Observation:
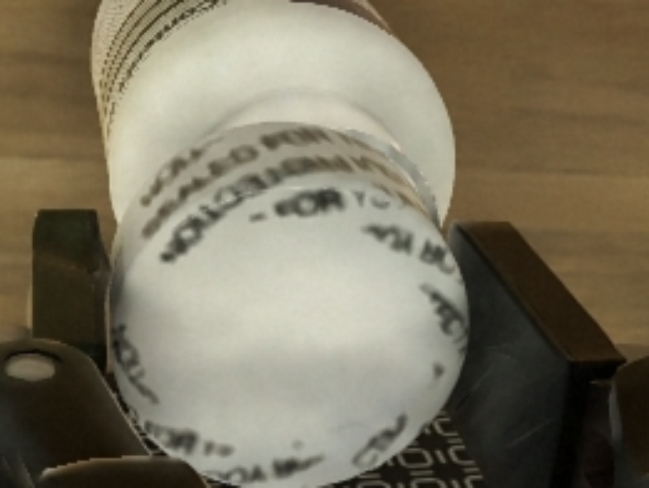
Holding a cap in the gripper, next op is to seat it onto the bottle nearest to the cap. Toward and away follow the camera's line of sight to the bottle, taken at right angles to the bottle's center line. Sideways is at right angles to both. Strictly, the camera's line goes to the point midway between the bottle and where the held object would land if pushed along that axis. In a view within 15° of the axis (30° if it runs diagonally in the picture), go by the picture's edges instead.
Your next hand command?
Swing the cap's back end 2.9° toward the viewer, pivoting on its leading end. Move the cap 5.6 mm to the right and 2.6 mm away from the viewer. Then slide it straight on.
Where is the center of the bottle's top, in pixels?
(313, 245)
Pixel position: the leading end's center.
(270, 266)
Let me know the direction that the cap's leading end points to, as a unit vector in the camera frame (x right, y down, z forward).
[0.00, -0.43, 0.90]
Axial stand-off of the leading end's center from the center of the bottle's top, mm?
6.1 mm
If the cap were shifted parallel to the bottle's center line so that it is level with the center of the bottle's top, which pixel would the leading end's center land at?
(262, 244)
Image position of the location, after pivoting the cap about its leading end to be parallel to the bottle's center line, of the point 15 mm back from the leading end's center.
(292, 328)
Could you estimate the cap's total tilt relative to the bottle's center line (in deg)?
3.1°
